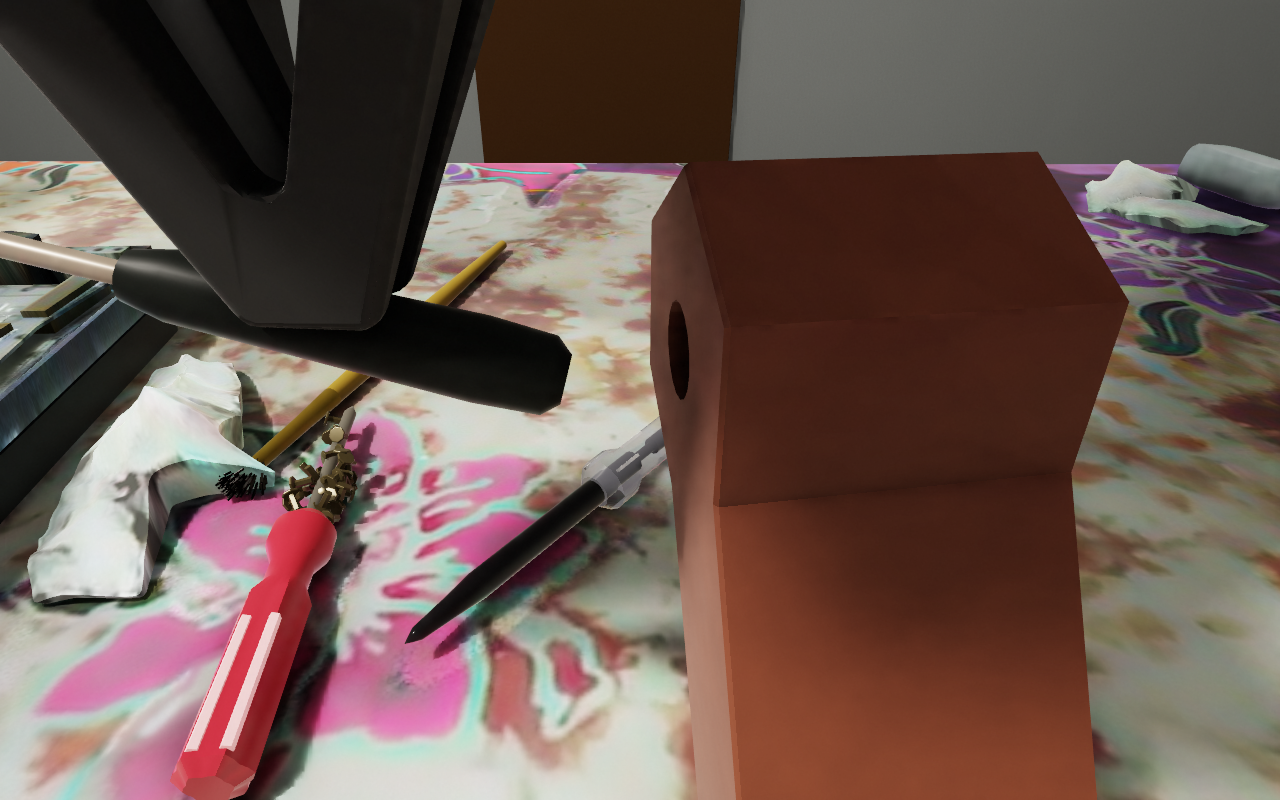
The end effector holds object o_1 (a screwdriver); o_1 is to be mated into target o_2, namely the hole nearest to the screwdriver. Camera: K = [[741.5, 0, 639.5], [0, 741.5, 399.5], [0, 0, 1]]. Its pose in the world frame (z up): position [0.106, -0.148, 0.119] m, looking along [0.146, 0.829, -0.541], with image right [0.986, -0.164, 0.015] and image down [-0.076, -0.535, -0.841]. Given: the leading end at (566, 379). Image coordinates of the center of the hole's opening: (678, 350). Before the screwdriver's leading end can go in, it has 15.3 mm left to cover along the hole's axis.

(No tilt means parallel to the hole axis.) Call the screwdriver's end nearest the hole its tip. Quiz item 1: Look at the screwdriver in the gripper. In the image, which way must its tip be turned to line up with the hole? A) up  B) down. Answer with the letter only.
A

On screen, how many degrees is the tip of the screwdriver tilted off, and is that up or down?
18°, down

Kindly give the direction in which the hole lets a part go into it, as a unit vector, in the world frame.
[1.00, 0.00, 0.00]

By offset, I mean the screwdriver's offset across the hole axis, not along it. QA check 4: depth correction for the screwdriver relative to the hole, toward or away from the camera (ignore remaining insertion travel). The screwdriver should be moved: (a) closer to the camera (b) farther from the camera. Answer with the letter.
b

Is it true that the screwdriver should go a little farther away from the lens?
Yes

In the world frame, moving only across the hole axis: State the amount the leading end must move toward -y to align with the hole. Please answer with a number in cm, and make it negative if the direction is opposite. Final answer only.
-0.90

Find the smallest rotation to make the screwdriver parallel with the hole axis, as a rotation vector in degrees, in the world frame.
[0, -14, 12]

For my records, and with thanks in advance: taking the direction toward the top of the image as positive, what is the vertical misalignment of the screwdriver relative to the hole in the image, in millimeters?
-2.7 mm

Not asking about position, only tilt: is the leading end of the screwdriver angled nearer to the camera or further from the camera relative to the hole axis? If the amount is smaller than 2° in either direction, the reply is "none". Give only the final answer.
Nearer

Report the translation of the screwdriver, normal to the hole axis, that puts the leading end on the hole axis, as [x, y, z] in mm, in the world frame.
[0.0, 9.0, -2.2]
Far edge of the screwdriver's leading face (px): (566, 379)
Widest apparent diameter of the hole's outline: 99 px
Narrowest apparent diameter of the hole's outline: 20 px
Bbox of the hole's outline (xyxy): [668, 300, 689, 399]
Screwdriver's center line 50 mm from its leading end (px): (120, 273)
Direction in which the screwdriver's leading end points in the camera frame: [0.97, 0.23, 0.10]
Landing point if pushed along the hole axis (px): (694, 370)
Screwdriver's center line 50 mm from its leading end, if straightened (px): (96, 413)
